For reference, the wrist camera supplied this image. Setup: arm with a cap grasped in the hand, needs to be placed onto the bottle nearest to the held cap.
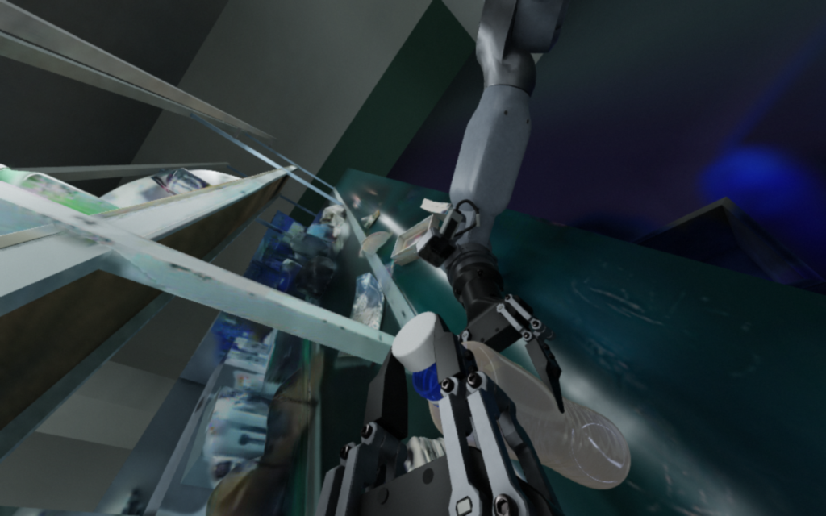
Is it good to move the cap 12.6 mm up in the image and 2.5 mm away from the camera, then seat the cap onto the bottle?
No. That move goes the wrong way. Tilt the cap's rear end 18° down in the image and 5° toward the camera, pivoting on its leading end. Move the cap 12.6 mm down in the image and 2.5 mm away from the camera. Then push it straight on.
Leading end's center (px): (427, 348)
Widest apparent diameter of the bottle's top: 48 px
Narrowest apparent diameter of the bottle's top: 28 px
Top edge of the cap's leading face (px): (444, 326)
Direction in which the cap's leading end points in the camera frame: [0.63, 0.74, 0.25]
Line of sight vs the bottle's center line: 52°
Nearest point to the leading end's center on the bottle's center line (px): (417, 365)
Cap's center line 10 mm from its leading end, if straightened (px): (416, 342)
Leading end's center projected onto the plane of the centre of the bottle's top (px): (437, 352)
